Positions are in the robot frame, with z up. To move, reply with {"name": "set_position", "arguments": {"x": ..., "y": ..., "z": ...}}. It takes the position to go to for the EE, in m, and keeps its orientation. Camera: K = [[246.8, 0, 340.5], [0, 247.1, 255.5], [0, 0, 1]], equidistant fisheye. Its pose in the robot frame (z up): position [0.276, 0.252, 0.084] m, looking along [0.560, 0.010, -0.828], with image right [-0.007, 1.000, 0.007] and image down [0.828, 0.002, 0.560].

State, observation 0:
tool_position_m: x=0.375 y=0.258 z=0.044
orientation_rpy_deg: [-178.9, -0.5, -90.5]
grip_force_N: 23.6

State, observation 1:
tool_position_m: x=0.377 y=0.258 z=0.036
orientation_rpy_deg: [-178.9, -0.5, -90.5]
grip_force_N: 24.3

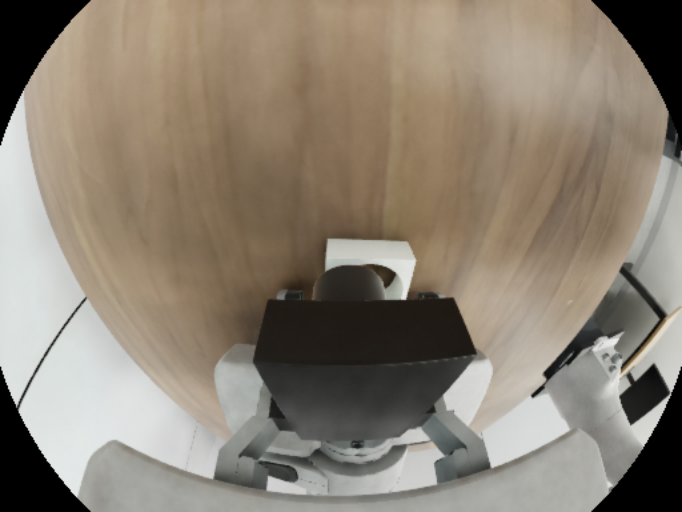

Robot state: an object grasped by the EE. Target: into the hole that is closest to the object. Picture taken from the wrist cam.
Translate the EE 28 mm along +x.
{"name": "set_position", "arguments": {"x": 0.405, "y": 0.258, "z": 0.036}}
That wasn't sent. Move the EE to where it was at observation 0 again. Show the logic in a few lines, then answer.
Now at x=0.377 y=0.258 z=0.036
Move by x=-0.002 y=0.000 z=0.008
x: 0.377 - 0.002 = 0.375
y: 0.258 + 0.000 = 0.258
z: 0.036 + 0.008 = 0.044
Answer: {"name": "set_position", "arguments": {"x": 0.375, "y": 0.258, "z": 0.044}}
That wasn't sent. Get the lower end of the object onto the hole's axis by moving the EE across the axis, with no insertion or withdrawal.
{"name": "set_position", "arguments": {"x": 0.387, "y": 0.269, "z": 0.036}}
